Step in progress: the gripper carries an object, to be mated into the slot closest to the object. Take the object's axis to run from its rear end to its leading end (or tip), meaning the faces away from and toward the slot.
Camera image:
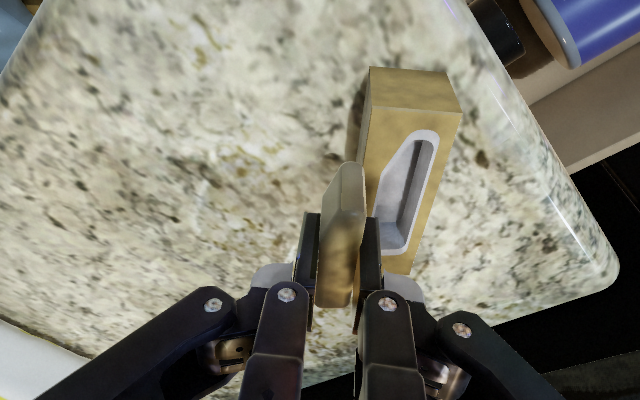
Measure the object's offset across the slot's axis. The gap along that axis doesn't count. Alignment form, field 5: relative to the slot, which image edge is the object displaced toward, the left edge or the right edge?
Left edge
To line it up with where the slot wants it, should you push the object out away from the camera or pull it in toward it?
Pull in
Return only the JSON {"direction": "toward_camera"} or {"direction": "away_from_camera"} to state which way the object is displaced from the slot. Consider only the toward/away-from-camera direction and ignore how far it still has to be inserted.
{"direction": "away_from_camera"}
